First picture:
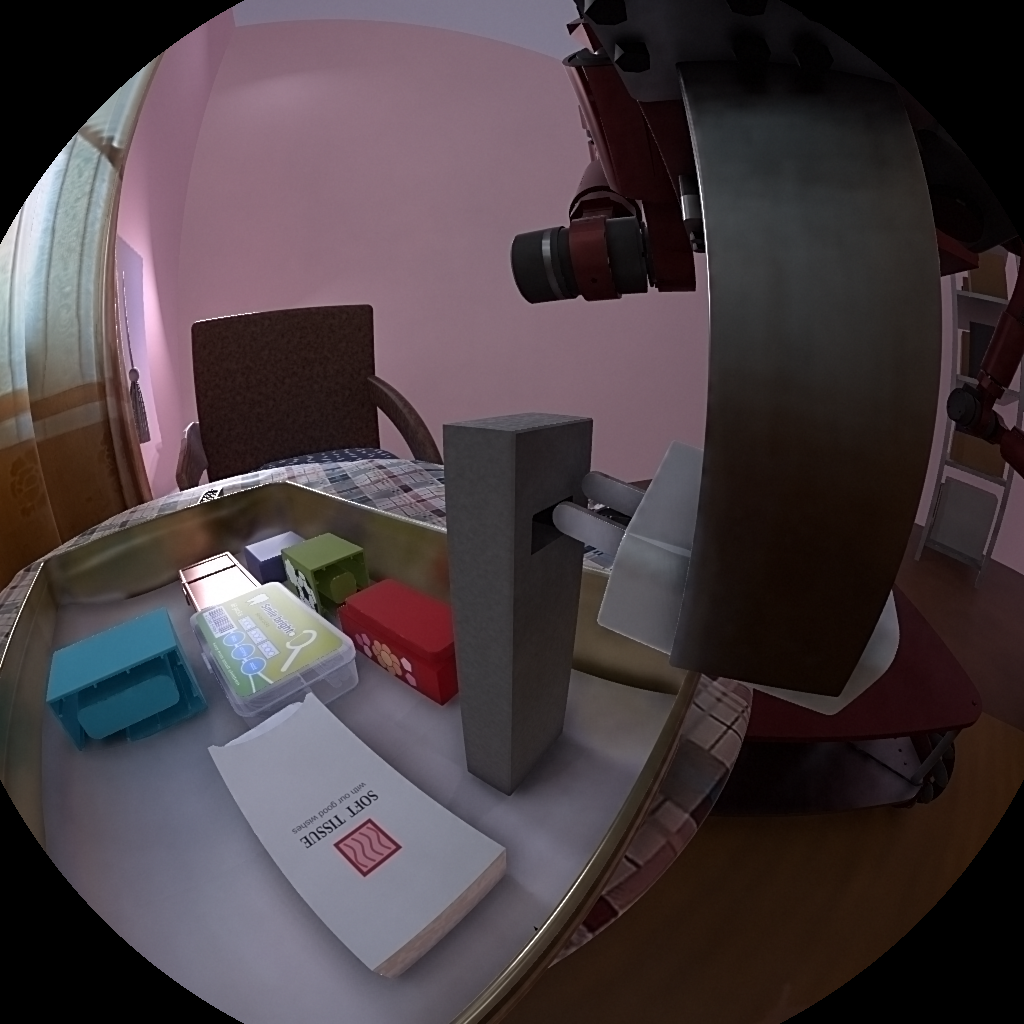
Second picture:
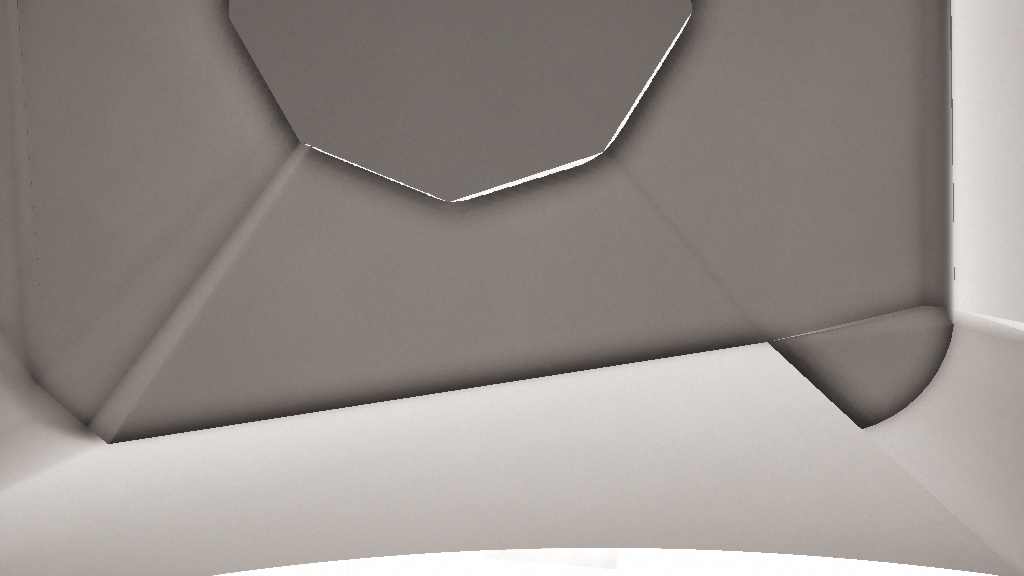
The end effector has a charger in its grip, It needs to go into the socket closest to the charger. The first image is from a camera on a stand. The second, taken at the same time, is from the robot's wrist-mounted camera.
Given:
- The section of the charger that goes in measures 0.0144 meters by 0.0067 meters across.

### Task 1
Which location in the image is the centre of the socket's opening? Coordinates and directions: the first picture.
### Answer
(553, 523)
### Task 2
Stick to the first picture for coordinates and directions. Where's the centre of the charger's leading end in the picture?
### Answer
(568, 495)
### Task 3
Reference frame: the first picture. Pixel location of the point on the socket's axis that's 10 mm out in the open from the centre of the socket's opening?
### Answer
(600, 535)
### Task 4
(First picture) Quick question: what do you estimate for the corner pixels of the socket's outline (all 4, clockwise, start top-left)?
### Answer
(532, 515), (573, 494), (570, 529), (531, 555)
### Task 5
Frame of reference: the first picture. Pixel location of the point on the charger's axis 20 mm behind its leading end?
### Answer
(667, 532)
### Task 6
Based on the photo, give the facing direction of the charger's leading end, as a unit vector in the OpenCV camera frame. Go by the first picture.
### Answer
[-0.85, -0.34, 0.39]
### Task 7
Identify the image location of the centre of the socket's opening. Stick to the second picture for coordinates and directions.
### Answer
(551, 540)
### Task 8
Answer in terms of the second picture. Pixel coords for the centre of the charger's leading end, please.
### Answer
(535, 557)
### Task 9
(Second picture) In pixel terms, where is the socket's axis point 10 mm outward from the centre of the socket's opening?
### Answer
(559, 462)
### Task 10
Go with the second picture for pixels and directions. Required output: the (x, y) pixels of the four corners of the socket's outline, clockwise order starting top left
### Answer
(481, 511), (622, 523), (625, 570), (476, 558)
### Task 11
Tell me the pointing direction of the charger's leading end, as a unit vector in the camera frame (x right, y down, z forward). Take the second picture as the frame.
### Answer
[0.03, 0.96, 0.27]
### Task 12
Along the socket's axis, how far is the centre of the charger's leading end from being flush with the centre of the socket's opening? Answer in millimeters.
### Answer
2.0 mm
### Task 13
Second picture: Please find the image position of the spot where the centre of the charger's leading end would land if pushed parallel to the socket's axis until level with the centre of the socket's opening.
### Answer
(534, 573)
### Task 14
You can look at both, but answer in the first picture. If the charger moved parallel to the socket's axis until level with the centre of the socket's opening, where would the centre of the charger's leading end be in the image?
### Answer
(559, 493)
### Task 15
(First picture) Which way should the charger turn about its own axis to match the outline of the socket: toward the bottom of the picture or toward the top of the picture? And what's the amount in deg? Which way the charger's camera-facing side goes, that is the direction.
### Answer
Up, 14 deg
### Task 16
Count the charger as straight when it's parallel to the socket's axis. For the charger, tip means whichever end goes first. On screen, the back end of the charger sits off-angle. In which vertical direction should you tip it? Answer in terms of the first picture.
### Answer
Up
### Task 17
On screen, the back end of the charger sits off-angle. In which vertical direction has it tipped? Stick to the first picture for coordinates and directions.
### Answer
Down
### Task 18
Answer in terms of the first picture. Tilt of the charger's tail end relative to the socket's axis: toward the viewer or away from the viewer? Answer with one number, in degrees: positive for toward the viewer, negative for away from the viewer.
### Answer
-10
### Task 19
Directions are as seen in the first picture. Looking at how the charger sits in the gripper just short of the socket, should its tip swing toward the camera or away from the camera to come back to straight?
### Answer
Its tip should swing 10° away from the camera.
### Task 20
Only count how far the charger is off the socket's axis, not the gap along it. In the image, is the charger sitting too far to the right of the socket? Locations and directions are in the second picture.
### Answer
No
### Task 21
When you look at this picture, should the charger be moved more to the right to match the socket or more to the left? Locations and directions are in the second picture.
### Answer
right
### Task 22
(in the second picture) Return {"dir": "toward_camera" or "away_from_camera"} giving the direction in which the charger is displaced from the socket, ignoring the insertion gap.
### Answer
{"dir": "toward_camera"}
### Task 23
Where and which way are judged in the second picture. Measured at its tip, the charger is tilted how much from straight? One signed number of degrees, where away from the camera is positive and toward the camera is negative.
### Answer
-10°
